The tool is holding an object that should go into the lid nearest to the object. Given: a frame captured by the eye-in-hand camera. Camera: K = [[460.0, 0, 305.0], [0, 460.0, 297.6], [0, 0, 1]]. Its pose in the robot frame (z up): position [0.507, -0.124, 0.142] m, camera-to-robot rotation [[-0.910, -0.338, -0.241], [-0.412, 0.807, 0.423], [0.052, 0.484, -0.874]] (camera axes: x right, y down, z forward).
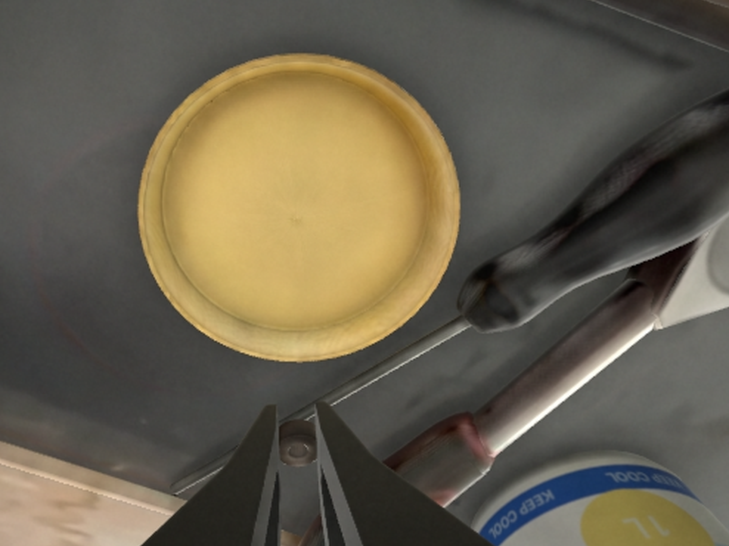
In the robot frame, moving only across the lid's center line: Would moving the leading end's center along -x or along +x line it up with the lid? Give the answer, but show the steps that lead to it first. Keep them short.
Move right ≈ 5.3 mm, along [-0.89, -0.46, 0.00]
Move to the far side ≈ -40.1 mm, along [-0.46, 0.89, 0.00]
x: 5.3 × -0.89 + -40.1 × -0.46 = 13.7 mm
Answer: +x
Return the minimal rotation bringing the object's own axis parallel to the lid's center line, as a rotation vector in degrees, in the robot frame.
[2, 1, 0]
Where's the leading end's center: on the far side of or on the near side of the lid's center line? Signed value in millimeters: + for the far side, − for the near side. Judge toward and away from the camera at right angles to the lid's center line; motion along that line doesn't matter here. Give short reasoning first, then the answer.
Leading end at (297, 433), lid at (301, 234)
Gap along the axis ≈ 37.8 mm
Pushed straight in, it lands at (293, 349)
Its miss has a component of 113.4 px to the far side
Scale that way ≈ 2.83 px/mm
Offset = 113.4 / 2.83 = 40.1 mm
Answer: 40.1
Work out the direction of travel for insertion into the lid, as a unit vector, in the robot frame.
[0.00, 0.00, -1.00]
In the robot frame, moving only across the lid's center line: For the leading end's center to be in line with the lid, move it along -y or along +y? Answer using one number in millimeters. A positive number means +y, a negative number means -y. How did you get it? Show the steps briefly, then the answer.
Move right ≈ 5.3 mm, along [-0.89, -0.46, 0.00]
Move to the far side ≈ -40.1 mm, along [-0.46, 0.89, 0.00]
y: 5.3 × -0.46 + -40.1 × 0.89 = -38.1 mm
Answer: -38.1
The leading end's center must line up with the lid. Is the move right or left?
Right
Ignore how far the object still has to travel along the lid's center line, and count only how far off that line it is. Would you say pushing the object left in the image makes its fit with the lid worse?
Yes
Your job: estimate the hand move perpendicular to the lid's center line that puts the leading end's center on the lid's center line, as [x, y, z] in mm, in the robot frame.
[13.9, -38.0, 0.0]
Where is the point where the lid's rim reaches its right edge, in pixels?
(454, 223)
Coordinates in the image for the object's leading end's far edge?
(298, 449)
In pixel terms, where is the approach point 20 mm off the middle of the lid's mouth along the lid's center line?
(305, 263)
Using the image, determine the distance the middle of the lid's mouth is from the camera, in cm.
13.4 cm
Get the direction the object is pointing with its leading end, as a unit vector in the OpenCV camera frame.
[-0.06, -0.51, 0.86]
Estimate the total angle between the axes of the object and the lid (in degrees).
2
